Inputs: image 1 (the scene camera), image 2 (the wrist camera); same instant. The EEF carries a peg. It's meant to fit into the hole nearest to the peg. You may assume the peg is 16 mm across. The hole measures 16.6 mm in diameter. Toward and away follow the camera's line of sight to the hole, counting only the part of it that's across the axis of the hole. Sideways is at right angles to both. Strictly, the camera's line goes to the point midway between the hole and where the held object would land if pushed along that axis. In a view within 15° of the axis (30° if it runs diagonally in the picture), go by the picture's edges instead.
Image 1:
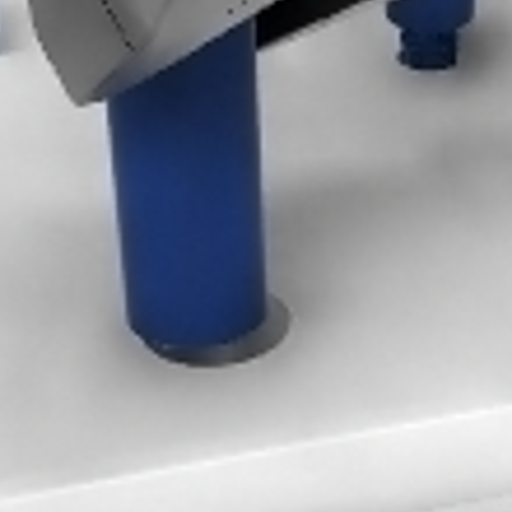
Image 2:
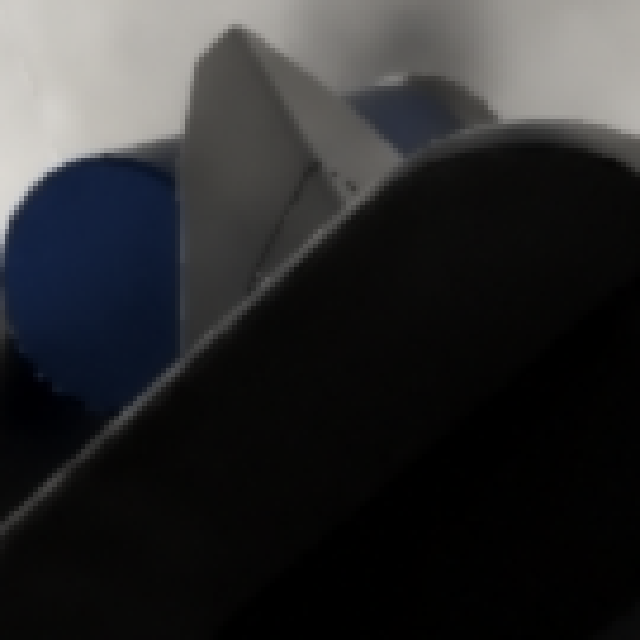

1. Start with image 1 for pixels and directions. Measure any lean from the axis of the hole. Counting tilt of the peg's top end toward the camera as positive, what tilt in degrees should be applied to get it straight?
4°
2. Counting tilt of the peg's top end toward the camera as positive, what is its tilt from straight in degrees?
-4°
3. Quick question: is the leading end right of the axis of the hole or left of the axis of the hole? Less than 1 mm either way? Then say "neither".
left
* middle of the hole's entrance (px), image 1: (215, 321)
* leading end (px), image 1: (197, 315)
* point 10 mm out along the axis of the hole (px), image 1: (209, 246)
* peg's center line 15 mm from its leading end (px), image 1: (188, 194)
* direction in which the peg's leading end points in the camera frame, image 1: [0.01, 0.79, 0.61]
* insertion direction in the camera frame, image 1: [0.00, 0.75, 0.67]
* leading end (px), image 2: (393, 183)
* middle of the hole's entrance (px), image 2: (420, 178)
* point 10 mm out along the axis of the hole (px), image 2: (376, 203)
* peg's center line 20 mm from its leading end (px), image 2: (297, 218)
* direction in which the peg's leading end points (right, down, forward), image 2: [0.36, -0.11, 0.93]
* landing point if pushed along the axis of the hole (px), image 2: (398, 180)
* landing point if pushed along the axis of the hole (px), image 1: (198, 323)
